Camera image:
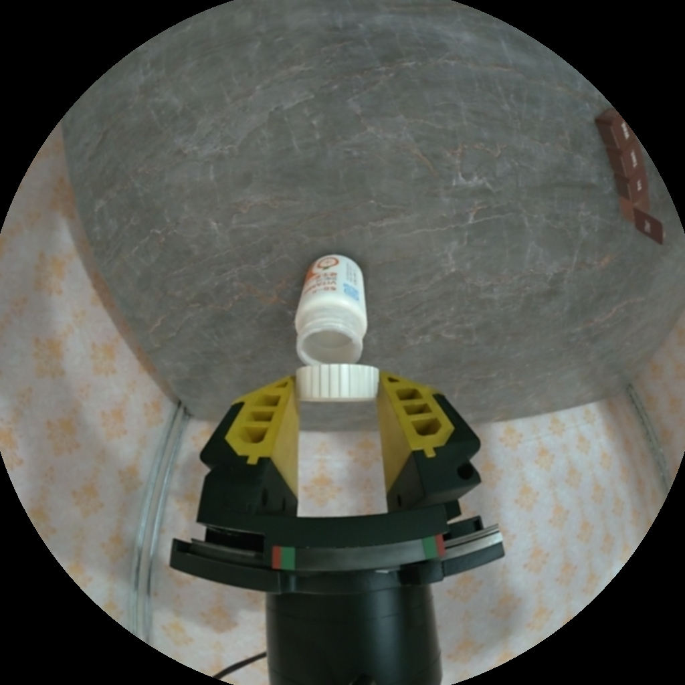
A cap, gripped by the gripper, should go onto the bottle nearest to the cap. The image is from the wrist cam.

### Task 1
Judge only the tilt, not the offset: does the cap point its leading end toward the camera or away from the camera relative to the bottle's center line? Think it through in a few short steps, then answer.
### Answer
If it were straight, the cap would be seen about 52° from end-on
It's seen about 81° from end-on
Its tail end leans 81 - 52 = 29° away from the camera, so its leading end points toward the camera
=> Toward

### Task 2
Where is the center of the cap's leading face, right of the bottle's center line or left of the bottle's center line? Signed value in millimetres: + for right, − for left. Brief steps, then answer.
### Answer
Leading end at (337, 371), bottle at (328, 352)
Gap along the axis ≈ 12.7 mm
Pushed straight on, it lands at (338, 353)
Its miss has a component of 9.4 px right
Scale that way ≈ 1.84 px/mm
Offset = 9.4 / 1.84 = 5.1 mm
=> 5.1

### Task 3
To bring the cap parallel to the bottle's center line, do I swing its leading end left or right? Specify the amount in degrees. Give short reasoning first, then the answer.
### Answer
Leading end at (337, 371)
10 mm back along its center line: (337, 390)
If it were straight, that would be at (337, 387)
The difference has a component of 0.9 px right
At about 2.02 px/mm, that's 0.9 / 2.02 = 0.4 mm
Its tail end leans asin(0.4 / 10) = 2° that way, so its leading end points left
=> Right, 2°
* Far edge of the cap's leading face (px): (335, 376)
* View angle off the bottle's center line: 47°
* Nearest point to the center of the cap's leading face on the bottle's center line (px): (327, 370)
